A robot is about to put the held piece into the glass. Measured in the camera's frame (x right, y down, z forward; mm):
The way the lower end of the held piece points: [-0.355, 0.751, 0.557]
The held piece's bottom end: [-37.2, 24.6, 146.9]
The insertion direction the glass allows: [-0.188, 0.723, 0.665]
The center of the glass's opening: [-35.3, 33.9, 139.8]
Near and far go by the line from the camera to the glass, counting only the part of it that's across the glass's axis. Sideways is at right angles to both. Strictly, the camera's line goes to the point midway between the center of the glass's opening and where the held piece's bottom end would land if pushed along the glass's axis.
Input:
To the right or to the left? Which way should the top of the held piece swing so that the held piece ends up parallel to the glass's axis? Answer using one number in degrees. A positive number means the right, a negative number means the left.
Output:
-10.8
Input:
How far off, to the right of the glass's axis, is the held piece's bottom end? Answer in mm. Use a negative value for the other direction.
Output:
0
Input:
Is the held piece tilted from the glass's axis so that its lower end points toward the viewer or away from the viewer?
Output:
toward
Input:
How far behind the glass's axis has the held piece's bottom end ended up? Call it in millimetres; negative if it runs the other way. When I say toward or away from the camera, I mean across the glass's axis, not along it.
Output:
12
